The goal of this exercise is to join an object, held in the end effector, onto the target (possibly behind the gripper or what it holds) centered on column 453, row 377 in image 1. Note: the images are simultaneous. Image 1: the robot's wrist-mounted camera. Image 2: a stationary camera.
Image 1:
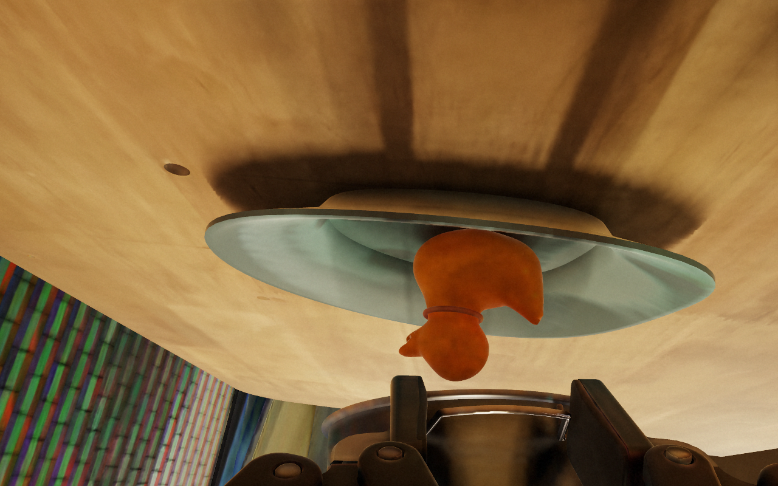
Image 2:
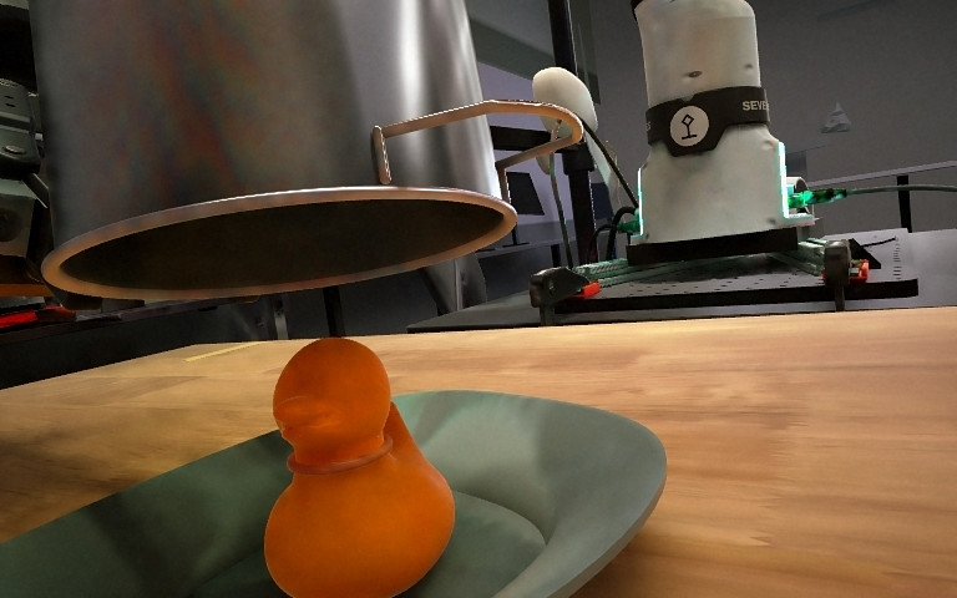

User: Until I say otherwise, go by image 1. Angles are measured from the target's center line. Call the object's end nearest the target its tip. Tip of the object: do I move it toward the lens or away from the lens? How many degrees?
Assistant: Toward the lens, 7°

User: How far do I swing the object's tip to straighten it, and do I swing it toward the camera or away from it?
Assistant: 7°, toward the camera

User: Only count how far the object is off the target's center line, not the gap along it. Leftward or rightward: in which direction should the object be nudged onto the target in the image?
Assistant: Leftward

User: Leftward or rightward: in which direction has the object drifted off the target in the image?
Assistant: Rightward

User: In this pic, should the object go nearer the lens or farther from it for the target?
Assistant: Farther

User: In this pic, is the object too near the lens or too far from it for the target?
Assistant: Too near

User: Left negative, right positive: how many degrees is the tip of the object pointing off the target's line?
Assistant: -8°
